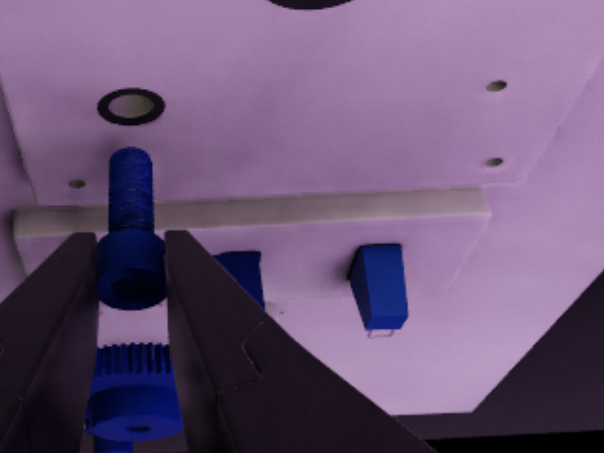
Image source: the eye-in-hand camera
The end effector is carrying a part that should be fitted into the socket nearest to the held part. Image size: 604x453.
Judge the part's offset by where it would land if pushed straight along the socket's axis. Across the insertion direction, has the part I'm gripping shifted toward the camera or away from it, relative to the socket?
It has shifted away from the camera.
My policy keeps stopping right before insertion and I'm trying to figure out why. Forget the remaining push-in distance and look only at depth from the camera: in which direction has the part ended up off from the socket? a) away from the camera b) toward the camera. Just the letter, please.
a
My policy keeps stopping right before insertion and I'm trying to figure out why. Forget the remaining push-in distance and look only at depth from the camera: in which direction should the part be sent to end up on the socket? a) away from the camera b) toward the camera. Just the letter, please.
b
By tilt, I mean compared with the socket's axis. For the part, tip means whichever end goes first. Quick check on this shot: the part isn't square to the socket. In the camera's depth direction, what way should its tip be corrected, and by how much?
Toward the camera, 12°
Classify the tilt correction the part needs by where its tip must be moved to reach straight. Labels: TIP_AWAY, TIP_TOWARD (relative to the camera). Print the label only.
TIP_TOWARD
